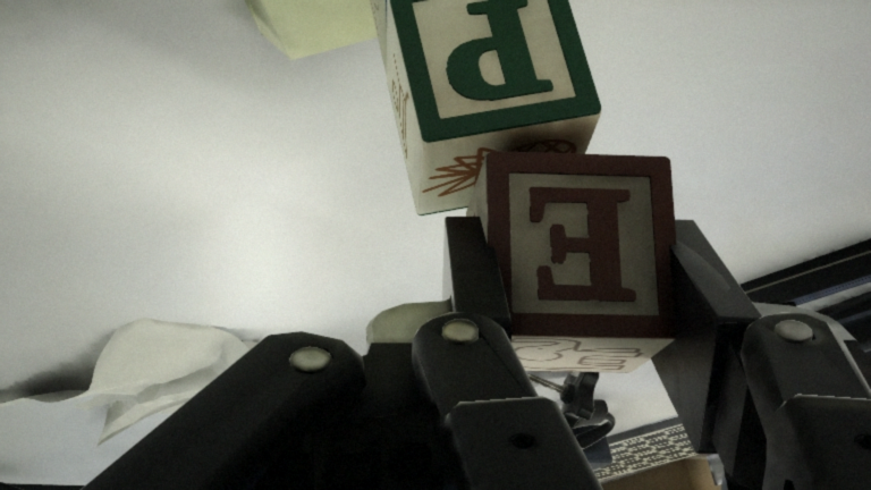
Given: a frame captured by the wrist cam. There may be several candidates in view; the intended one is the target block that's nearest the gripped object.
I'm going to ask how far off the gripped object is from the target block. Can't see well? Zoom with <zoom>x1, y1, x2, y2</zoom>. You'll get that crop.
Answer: <zoom>250, 0, 740, 490</zoom>
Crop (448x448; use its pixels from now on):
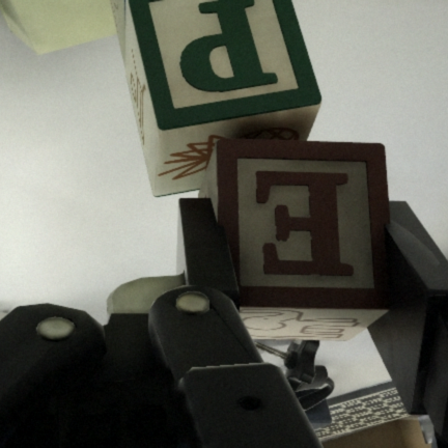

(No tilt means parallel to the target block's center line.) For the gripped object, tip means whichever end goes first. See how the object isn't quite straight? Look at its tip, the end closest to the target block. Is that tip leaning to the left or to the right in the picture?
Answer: Right

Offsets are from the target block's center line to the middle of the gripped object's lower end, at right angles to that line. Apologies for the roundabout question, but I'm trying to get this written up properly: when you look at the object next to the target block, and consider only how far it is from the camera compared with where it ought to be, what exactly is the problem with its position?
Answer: It's too far from the camera

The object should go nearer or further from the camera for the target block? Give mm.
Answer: Nearer, 2.8 mm.

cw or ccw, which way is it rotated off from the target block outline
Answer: cw

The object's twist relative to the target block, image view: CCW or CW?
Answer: CW

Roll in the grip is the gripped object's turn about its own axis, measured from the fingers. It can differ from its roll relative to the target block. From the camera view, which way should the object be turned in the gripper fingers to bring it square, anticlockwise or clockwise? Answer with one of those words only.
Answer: anticlockwise

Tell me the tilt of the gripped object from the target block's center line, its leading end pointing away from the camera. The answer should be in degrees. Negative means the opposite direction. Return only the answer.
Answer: -2

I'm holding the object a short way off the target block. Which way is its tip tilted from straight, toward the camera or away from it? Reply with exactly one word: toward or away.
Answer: toward

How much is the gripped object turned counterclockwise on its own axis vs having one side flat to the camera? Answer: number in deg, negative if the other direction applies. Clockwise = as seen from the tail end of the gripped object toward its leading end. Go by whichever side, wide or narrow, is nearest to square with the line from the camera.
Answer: -12
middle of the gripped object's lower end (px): [284, 169]
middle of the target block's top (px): [232, 153]
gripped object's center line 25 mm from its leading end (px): [289, 300]
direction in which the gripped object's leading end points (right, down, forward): [0.00, -0.96, 0.30]
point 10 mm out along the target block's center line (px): [245, 201]
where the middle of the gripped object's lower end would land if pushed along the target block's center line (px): [278, 147]
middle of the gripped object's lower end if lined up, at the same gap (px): [238, 176]
